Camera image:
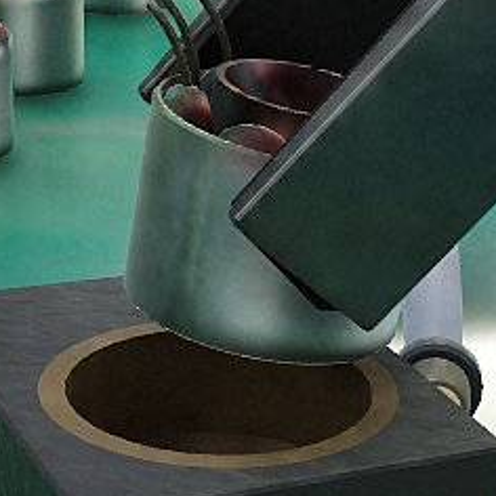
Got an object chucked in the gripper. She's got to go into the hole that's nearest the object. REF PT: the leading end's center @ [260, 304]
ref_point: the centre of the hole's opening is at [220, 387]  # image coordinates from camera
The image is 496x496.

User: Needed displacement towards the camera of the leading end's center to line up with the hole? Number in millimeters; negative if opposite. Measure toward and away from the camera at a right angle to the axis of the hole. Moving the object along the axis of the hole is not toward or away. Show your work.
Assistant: Leading end at [260, 304], hole at [220, 387]
Gap along the axis ≈ 11.0 mm
Pushed straight in, it lands at [258, 366]
Its miss has a component of 22.5 px away from the camera
Scale that way ≈ 2.47 px/mm
Offset = 22.5 / 2.47 = 9.1 mm
Answer: 9.1
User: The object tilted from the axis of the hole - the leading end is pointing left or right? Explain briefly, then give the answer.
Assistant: Leading end at [260, 304]
30 mm back along its center line: [294, 130]
If it were straight, that would be at [266, 126]
The difference has a component of 28.3 px right
At about 6.39 px/mm, that's 28.3 / 6.39 = 4.4 mm
Its top leans asin(4.4 / 30) = 8° that way, so its leading end points left
Answer: left
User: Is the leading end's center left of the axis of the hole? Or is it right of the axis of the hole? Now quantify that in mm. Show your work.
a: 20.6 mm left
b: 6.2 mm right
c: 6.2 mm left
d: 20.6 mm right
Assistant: Leading end at [260, 304], hole at [220, 387]
Gap along the axis ≈ 11.0 mm
Pushed straight in, it lands at [258, 366]
Its miss has a component of 37.8 px right
Scale that way ≈ 6.12 px/mm
Offset = 37.8 / 6.12 = 6.2 mm
Answer: b
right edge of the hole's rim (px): [372, 392]
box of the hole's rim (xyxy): [65, 328, 373, 455]
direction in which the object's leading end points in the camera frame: [-0.22, 0.87, 0.44]
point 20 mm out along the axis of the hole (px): [222, 271]
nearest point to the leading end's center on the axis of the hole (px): [221, 324]
